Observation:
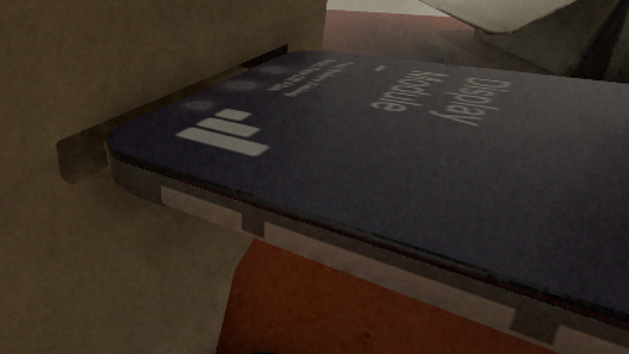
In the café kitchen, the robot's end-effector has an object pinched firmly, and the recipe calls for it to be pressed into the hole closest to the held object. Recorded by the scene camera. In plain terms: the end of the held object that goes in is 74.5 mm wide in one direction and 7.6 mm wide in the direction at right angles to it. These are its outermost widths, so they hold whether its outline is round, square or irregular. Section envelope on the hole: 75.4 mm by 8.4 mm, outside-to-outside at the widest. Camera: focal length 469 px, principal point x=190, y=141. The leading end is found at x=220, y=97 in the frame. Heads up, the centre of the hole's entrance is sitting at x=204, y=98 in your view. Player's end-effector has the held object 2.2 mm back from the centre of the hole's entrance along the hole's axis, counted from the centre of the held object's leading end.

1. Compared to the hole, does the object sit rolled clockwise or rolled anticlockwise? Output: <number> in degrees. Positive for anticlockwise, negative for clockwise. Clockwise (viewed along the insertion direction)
0
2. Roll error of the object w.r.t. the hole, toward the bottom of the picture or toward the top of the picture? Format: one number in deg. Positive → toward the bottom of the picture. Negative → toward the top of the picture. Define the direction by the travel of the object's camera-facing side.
0
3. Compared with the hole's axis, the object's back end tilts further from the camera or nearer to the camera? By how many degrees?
nearer, 2°
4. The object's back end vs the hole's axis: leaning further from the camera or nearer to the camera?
nearer
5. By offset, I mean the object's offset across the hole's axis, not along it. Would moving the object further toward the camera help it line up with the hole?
Yes
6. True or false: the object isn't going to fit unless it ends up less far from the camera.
True
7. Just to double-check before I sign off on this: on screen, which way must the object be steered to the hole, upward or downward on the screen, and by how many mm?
Downward, 1.0 mm
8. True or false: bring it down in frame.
True
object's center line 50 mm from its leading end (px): x=500, y=151
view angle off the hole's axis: 58°
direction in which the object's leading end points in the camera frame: [-0.80, -0.21, 0.56]
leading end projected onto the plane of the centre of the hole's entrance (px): x=211, y=94
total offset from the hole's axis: 2.6 mm
